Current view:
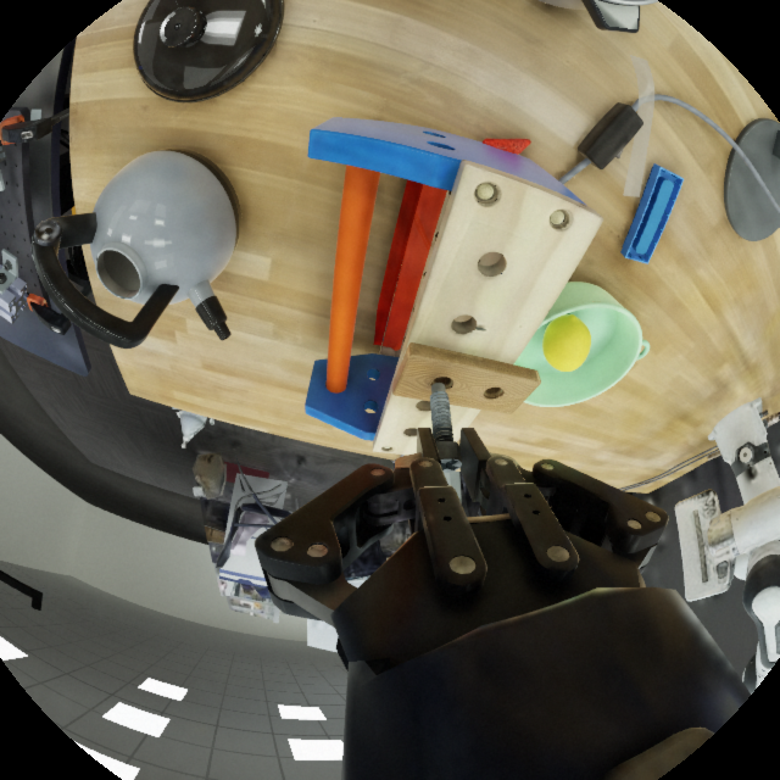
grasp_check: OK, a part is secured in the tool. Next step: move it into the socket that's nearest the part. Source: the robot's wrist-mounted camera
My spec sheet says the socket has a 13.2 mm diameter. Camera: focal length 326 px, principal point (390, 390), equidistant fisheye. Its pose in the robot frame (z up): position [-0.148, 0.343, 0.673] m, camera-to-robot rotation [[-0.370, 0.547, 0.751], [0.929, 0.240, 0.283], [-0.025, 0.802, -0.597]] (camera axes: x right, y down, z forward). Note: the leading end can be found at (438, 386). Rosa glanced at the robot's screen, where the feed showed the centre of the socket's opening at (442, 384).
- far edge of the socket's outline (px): (442, 390)
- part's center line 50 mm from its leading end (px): (445, 462)
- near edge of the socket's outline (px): (441, 377)
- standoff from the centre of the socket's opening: 3.1 mm
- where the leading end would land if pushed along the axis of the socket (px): (437, 382)
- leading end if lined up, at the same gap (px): (442, 388)

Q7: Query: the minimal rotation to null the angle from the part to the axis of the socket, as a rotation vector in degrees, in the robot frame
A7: [0, 2, 0]

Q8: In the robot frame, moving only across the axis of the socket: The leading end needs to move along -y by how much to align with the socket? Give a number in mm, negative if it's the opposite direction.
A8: -3.4

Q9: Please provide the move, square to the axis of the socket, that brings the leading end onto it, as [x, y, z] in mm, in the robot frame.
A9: [0.3, 3.4, 0.0]

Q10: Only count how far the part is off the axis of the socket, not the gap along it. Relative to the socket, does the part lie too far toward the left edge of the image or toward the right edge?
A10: It lies too far toward the left edge.

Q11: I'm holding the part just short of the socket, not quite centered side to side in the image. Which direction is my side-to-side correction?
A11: Rightward.

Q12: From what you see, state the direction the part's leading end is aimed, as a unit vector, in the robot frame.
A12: [0.03, -0.01, -1.00]
